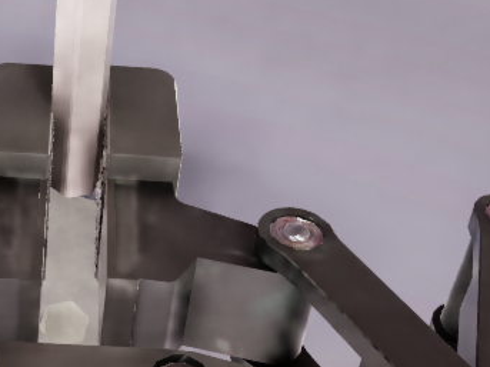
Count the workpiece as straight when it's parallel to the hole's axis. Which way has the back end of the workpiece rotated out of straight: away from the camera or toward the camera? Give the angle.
Away from the camera, 16°
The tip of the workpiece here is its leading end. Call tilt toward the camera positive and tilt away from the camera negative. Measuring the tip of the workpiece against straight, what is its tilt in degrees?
+16°
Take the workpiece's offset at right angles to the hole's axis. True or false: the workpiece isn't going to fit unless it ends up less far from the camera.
True
